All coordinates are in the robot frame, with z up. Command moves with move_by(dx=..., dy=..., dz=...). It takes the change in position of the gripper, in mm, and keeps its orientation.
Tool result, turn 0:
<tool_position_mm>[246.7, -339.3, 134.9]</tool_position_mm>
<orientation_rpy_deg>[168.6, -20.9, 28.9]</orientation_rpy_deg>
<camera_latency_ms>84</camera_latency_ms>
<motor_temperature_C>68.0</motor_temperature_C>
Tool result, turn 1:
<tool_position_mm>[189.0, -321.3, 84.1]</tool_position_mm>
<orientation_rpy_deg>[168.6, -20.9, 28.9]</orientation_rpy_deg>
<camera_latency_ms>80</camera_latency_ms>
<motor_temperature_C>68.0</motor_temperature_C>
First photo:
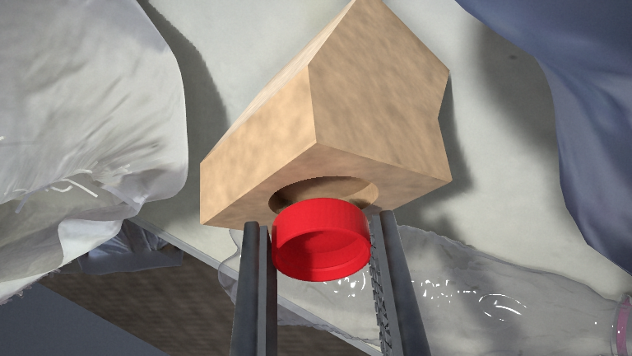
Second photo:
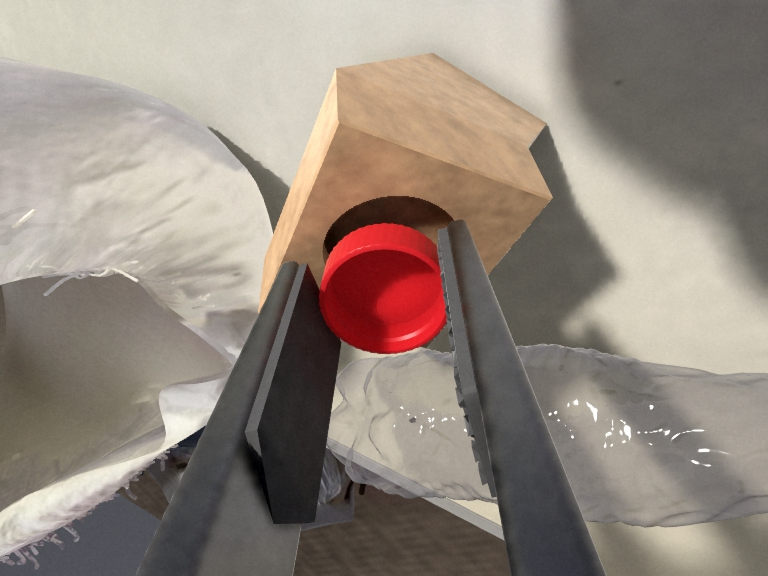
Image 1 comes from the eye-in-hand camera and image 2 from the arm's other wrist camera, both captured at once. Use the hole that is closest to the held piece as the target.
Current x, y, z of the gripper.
[189.0, -321.3, 84.1]
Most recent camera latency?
80 ms
